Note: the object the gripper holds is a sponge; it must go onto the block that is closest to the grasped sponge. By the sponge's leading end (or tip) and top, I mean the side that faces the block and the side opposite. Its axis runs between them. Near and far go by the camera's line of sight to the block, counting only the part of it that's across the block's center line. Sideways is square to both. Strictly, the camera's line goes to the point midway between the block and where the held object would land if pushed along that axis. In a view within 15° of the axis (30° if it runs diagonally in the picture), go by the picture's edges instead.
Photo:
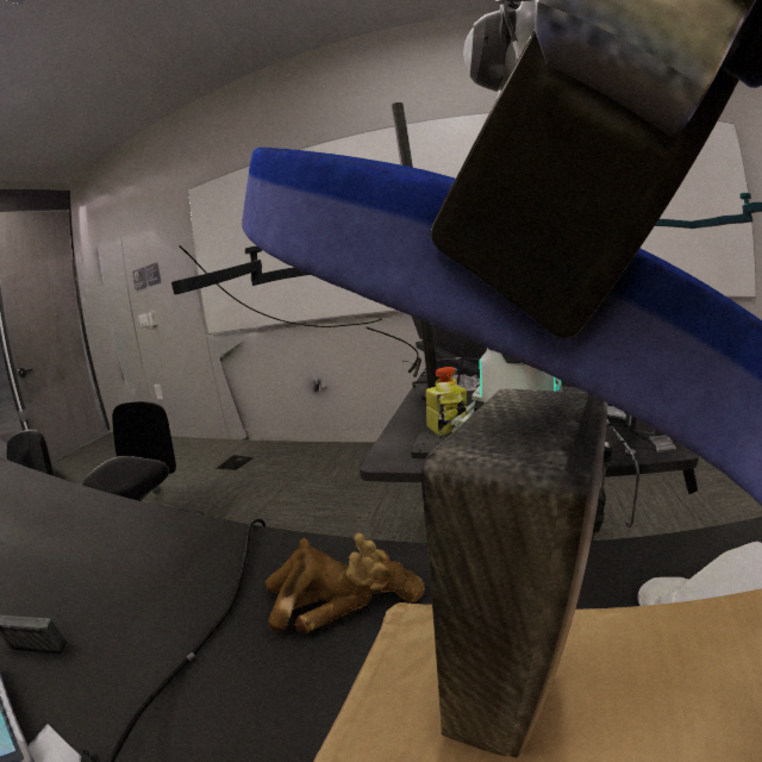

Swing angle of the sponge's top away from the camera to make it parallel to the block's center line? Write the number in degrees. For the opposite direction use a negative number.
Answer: 10

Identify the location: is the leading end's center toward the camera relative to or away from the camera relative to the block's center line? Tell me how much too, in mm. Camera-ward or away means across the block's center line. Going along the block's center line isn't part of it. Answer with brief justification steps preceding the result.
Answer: Leading end at [528, 305], block at [532, 418]
Gap along the axis ≈ 24.6 mm
Pushed straight on, it lands at [532, 415]
Its miss has a component of 3.4 px away from the camera
Scale that way ≈ 1.64 px/mm
Offset = 3.4 / 1.64 = 2.1 mm
Final answer: away, 2.1 mm

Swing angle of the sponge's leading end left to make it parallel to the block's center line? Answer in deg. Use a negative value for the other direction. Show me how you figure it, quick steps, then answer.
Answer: Leading end at [528, 305]
10 mm back along its center line: [545, 262]
If it were straight, that would be at [524, 258]
The difference has a component of 19.9 px right
At about 4.74 px/mm, that's 19.9 / 4.74 = 4.2 mm
Its top leans asin(4.2 / 10) = 25° that way, so its leading end points left
Final answer: -25
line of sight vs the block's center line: 68°
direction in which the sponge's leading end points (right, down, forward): [-0.22, 0.82, 0.53]
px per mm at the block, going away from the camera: 1.7
